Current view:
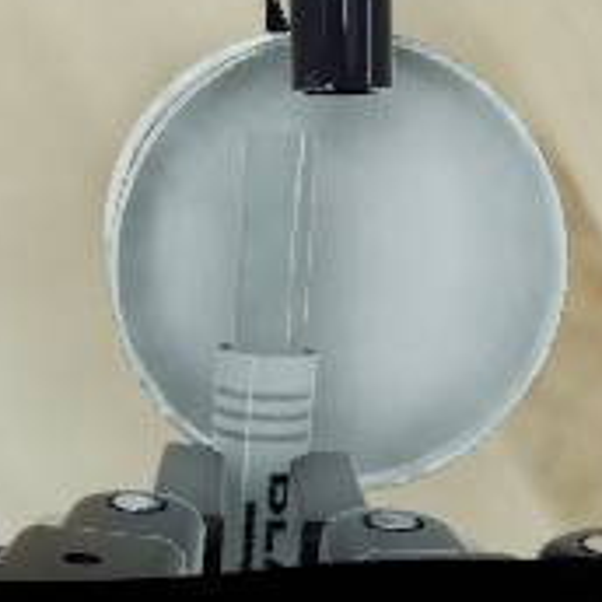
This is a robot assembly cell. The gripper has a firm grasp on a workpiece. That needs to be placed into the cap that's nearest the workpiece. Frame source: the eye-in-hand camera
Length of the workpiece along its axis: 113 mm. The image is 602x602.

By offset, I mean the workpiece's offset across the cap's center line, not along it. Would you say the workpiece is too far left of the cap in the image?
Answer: Yes
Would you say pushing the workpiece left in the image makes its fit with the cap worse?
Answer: Yes
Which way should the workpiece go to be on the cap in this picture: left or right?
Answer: right
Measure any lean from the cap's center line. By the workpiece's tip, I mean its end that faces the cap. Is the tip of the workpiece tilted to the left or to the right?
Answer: The tip is tilted to the right.
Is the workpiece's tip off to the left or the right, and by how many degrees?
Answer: The right, 4.0°
